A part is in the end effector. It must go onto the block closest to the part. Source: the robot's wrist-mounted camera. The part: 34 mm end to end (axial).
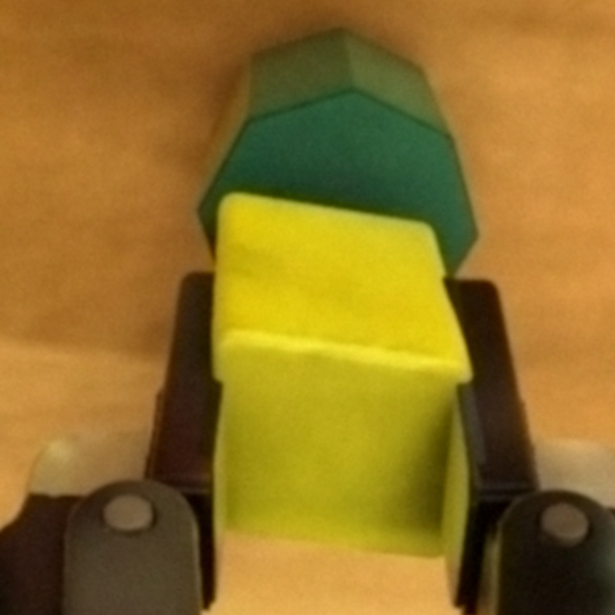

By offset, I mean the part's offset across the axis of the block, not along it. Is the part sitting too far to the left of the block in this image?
Yes
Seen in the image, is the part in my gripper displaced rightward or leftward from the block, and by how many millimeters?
Leftward, 3 mm
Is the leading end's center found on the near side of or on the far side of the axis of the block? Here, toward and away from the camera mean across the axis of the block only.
Far side
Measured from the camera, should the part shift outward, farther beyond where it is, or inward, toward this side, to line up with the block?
Inward
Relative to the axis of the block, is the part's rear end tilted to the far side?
Yes
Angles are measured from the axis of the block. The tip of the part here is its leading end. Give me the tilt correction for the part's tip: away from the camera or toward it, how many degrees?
Away from the camera, 5°
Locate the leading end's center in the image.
[325, 300]
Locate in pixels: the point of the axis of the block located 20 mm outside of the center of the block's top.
[346, 287]
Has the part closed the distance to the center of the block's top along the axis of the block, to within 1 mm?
No
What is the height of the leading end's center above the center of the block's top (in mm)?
9
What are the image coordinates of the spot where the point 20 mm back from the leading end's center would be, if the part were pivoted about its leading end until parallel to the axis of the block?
[330, 373]
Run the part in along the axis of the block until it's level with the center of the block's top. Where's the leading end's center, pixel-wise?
[323, 274]
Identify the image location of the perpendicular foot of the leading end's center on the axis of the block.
[342, 250]
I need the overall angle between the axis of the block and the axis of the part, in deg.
5
